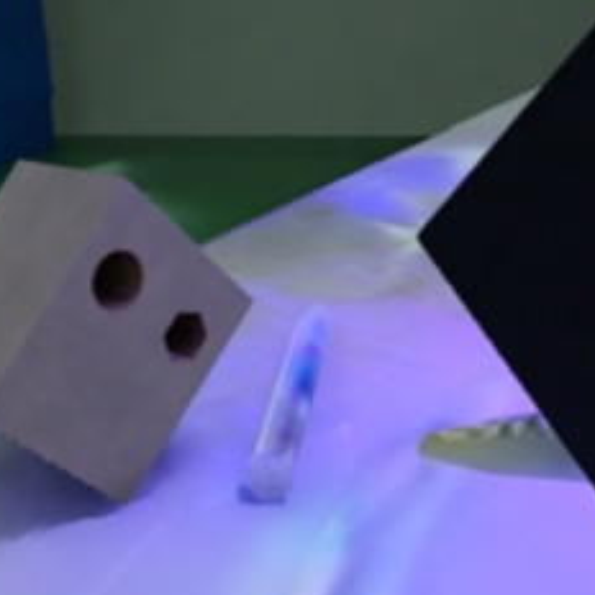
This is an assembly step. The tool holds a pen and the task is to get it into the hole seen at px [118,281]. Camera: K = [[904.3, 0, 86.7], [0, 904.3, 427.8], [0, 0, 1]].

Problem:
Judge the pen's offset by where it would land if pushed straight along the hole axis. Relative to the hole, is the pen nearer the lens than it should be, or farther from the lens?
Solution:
Nearer
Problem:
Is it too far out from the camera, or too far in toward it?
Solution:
Too far in toward the camera, 2.0 mm.
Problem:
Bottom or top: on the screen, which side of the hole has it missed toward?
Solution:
bottom
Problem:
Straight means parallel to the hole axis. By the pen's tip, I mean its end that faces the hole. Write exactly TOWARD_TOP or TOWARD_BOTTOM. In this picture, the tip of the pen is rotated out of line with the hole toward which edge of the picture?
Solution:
TOWARD_BOTTOM
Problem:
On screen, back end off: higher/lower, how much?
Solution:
Higher, 18°
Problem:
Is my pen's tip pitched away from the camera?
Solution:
Yes.
